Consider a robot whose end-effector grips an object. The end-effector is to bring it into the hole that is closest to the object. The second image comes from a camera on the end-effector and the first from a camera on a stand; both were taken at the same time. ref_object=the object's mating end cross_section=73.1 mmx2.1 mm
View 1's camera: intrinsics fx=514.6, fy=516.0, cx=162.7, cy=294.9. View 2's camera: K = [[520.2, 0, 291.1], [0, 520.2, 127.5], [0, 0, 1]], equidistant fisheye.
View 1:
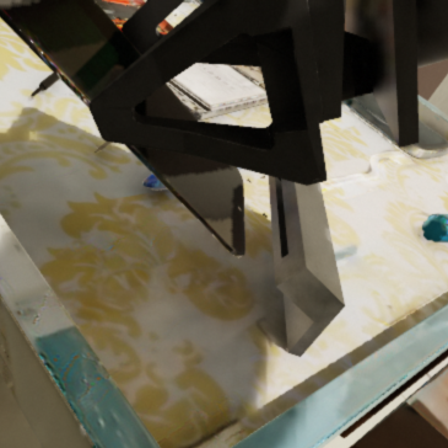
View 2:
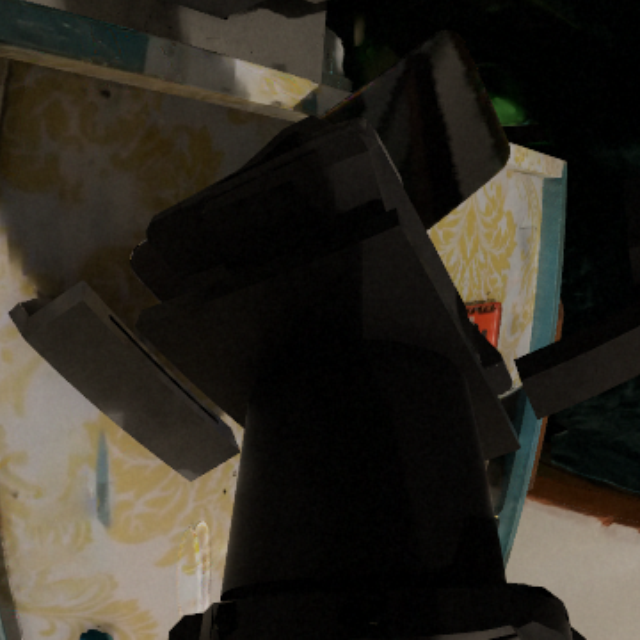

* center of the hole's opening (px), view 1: (280,210)
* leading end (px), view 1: (243,215)
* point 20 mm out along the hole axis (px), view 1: (255,184)
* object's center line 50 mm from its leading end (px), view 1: (175,141)
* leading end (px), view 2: (176,319)
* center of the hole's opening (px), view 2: (167,375)
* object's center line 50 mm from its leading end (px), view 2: (275,252)
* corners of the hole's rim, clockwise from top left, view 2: (109,313), (217,420), (219,425), (109,318)
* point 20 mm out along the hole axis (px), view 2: (206,349)
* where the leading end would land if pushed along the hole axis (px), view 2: (144,340)
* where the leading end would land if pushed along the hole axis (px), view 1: (265,237)

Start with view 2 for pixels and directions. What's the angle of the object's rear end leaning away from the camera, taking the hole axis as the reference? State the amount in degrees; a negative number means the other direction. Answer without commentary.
-4

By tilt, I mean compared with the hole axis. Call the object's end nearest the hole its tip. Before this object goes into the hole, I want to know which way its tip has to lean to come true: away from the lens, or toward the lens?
Toward the lens

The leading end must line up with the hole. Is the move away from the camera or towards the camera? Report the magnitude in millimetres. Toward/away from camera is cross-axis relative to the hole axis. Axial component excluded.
towards, 1 mm

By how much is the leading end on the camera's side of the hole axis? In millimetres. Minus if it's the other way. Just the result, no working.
-1

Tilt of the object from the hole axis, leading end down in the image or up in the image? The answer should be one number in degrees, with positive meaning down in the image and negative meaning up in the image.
-1

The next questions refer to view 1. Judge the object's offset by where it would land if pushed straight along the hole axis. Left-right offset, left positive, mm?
15 mm
